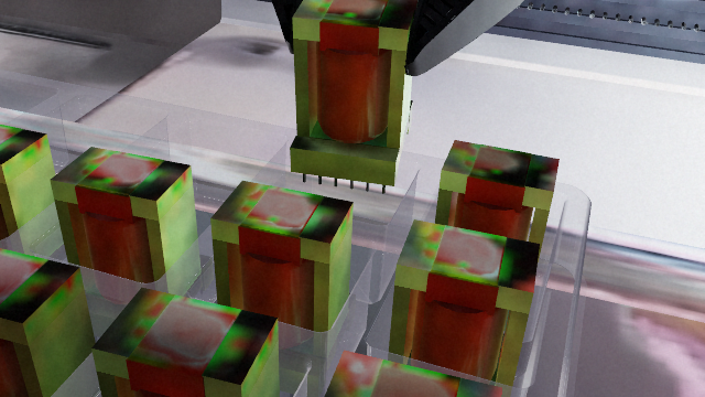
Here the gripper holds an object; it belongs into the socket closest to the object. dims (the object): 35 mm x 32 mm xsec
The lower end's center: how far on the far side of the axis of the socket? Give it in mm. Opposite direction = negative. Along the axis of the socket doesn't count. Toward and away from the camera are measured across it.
4
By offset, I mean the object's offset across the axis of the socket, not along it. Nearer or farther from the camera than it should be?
farther
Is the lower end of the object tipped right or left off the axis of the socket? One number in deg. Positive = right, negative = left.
1.1
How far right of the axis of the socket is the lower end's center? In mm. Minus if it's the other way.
2
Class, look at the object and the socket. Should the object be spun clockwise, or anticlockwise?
clockwise
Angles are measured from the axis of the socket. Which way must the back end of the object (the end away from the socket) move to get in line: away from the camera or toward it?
Away from the camera
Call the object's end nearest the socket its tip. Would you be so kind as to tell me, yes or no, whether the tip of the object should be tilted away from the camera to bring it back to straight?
No
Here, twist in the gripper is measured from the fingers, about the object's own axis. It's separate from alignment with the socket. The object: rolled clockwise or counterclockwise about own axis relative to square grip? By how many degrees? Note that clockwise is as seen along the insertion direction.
Counterclockwise, 6.7 degrees
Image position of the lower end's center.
[353, 159]
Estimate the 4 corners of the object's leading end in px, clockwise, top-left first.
[326, 128], [400, 138], [384, 194], [302, 182]
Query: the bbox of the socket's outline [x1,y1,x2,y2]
[263, 141, 422, 227]
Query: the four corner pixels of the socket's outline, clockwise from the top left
[312, 141], [422, 163], [387, 227], [263, 198]
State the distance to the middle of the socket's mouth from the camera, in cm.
23.4 cm
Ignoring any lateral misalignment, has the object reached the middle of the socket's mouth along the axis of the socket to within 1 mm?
No
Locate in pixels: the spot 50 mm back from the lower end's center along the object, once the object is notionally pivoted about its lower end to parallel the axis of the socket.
[360, 7]
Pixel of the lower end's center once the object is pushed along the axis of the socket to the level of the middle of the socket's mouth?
[353, 174]
